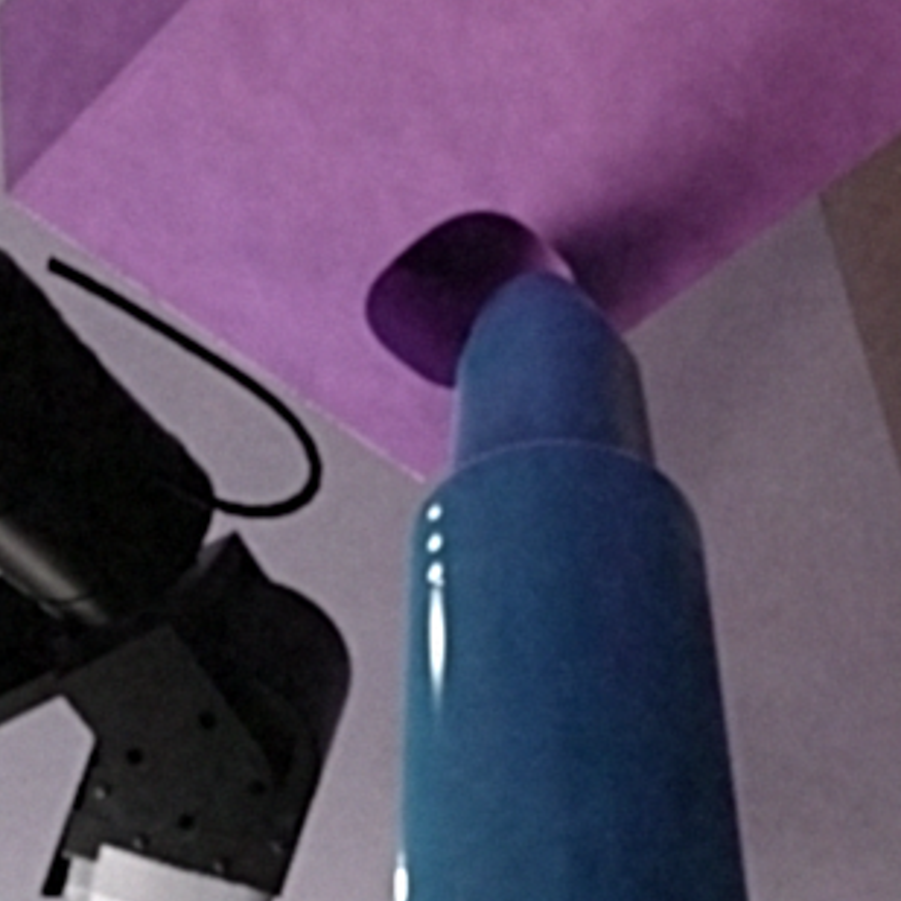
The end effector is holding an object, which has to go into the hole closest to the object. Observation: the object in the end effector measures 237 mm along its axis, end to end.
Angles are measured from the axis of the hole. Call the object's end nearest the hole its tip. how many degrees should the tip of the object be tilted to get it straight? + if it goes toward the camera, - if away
+4.7°

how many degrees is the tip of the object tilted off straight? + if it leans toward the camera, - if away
-4.7°

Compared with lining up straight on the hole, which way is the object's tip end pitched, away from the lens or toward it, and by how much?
Away from the lens, 4.7°

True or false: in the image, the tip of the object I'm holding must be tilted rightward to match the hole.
False

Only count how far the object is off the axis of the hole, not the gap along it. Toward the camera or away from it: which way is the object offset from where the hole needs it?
Away

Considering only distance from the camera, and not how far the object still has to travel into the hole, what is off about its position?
It is too far from the camera

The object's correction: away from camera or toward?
Toward the camera.

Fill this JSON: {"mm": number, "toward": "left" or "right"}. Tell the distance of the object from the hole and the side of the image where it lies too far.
{"mm": 8.3, "toward": "right"}

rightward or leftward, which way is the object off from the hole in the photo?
rightward
